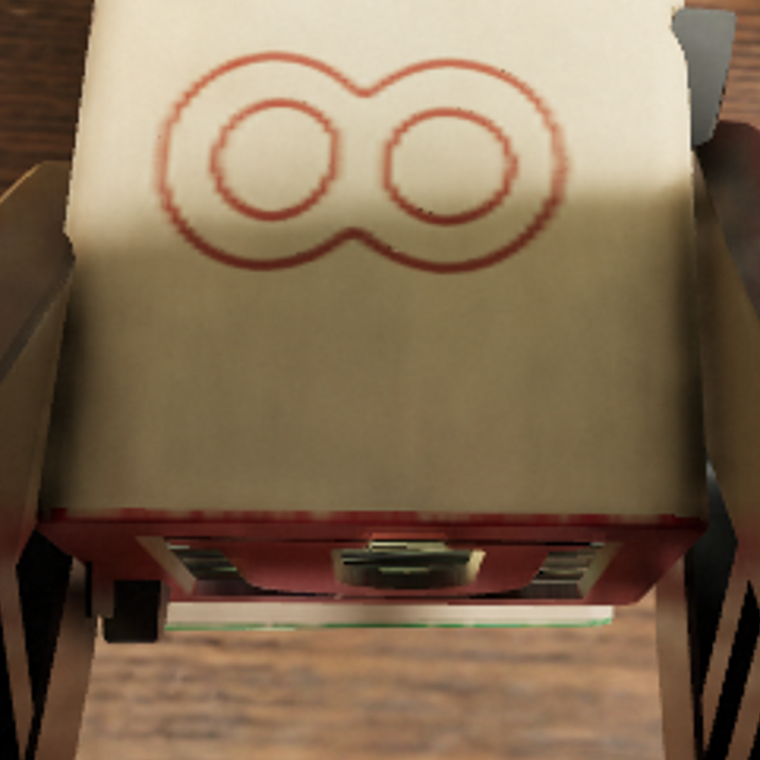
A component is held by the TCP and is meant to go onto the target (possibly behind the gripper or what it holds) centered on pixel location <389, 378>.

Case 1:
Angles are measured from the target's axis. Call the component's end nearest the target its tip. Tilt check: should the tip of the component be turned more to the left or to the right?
left
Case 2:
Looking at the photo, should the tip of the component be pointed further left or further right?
It should be pointed further left.
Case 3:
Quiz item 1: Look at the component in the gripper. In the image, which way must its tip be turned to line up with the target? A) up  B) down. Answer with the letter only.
A
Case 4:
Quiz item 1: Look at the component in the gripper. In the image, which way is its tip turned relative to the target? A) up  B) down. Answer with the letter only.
B
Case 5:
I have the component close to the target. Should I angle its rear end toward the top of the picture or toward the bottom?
Bottom
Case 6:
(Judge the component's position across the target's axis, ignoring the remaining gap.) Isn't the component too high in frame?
Yes
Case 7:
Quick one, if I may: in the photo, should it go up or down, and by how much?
Down, 2 mm
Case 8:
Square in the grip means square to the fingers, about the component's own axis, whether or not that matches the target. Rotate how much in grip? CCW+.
+2°
